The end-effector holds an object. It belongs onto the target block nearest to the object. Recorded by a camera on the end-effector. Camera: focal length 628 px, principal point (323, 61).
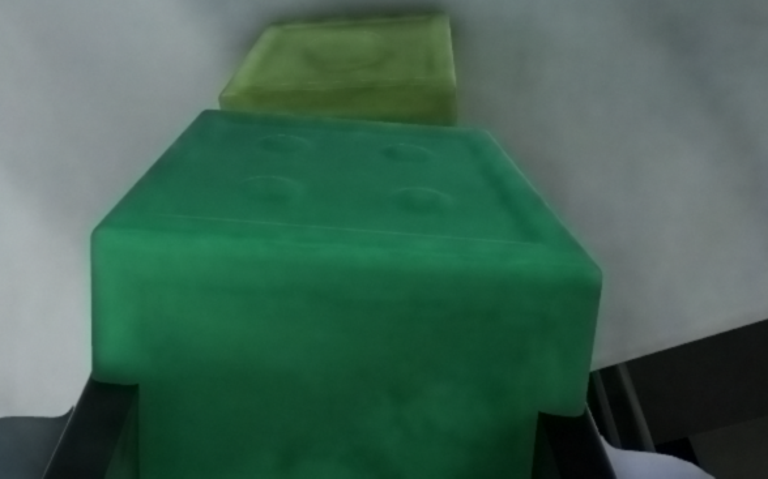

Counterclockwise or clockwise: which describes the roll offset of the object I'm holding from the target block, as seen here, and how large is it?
Clockwise, 10°.
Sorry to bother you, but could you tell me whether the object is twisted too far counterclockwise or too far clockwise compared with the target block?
Clockwise
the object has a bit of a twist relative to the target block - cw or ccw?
cw
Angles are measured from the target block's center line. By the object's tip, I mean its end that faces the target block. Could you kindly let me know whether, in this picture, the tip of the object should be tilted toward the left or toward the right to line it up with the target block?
The tip should be tilted toward the right.
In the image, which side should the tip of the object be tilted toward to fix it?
Right
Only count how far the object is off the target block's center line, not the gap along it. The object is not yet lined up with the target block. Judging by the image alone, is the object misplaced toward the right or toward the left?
Toward the right
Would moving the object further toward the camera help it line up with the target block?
No
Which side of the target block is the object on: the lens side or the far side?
the lens side
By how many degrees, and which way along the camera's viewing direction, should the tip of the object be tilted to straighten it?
13° toward the camera
